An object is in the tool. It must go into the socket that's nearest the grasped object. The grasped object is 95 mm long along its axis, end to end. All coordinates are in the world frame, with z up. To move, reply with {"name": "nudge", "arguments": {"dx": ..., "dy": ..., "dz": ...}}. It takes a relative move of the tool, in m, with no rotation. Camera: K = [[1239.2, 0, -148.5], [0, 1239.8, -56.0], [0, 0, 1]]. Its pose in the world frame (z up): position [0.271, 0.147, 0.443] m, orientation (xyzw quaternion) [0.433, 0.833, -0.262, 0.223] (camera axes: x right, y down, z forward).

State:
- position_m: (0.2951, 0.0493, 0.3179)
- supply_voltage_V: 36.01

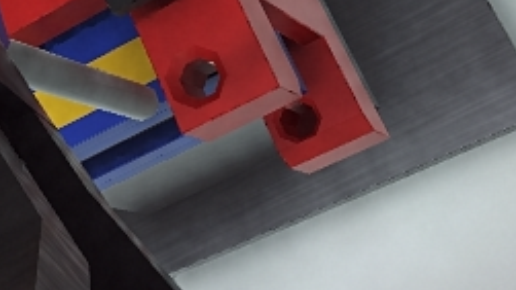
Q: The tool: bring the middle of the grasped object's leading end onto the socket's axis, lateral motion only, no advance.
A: {"name": "nudge", "arguments": {"dx": -0.0075, "dy": -0.0022, "dz": 0.0000}}
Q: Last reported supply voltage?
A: 36.01 V
